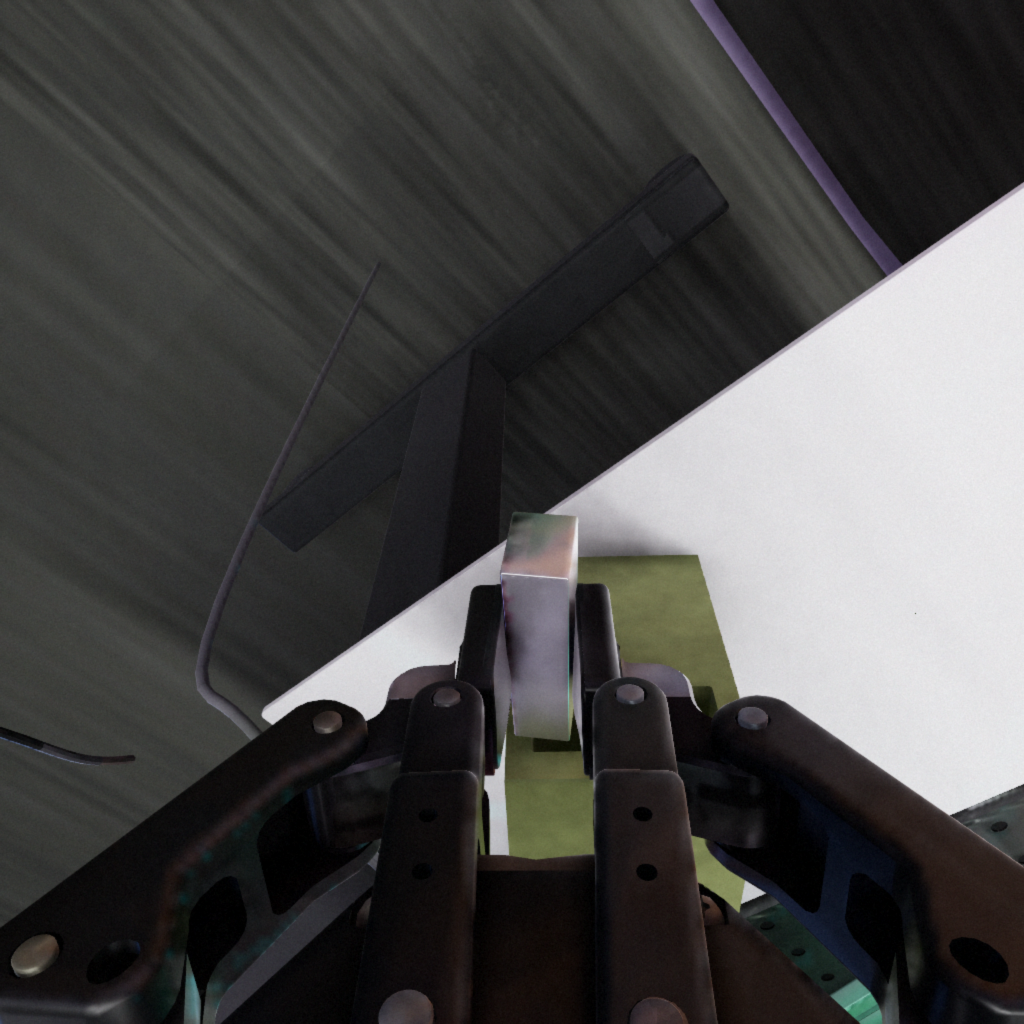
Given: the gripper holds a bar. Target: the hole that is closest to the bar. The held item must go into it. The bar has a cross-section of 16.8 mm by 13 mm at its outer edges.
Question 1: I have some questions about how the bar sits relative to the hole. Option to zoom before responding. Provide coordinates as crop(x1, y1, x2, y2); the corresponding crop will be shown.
crop(350, 430, 720, 800)
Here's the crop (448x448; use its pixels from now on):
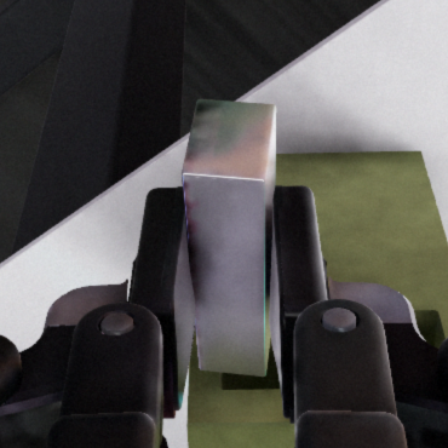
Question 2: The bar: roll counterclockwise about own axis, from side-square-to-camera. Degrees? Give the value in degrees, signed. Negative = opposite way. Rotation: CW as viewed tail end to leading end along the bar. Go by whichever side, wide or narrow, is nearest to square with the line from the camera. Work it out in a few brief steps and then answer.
Across its leading end, its midline runs from (205, 333) to (270, 340)
Square to the camera, that would run from (204, 338) to (270, 335)
So it's rolled about 9° clockwise
So: -9
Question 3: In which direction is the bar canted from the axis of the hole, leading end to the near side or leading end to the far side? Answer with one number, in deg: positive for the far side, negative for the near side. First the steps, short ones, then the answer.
If it were straight, the bar would be seen about 44° from end-on
It's seen about 31° from end-on
Its tail end leans 44 - 31 = 13° to the near side, so its leading end points to the far side
So: 13
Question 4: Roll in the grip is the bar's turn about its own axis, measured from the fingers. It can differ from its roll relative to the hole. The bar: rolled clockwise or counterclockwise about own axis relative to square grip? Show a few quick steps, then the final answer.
Across its leading end, its midline runs from (205, 333) to (270, 340)
Square in the fingers, that would run from (204, 337) to (270, 336)
So it's rolled about 8° clockwise
So: clockwise
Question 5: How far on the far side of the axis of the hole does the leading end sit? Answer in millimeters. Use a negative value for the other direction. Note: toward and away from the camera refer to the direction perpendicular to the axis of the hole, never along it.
-1.8
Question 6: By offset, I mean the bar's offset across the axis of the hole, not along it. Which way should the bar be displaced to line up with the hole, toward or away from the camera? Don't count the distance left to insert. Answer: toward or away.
away
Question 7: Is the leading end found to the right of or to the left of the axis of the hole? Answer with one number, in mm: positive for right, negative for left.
-4.6
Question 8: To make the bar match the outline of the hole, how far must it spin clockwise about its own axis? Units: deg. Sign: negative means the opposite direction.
-8
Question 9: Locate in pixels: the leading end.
(237, 337)
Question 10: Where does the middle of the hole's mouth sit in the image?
(261, 349)
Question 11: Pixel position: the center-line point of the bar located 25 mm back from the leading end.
(234, 262)
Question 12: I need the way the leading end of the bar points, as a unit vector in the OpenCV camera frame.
[0.05, 0.70, 0.71]
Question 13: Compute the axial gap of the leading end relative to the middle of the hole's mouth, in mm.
5.2
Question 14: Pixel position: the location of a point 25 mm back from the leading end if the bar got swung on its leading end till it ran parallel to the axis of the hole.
(235, 239)
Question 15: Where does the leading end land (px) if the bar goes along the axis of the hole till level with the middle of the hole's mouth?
(238, 355)
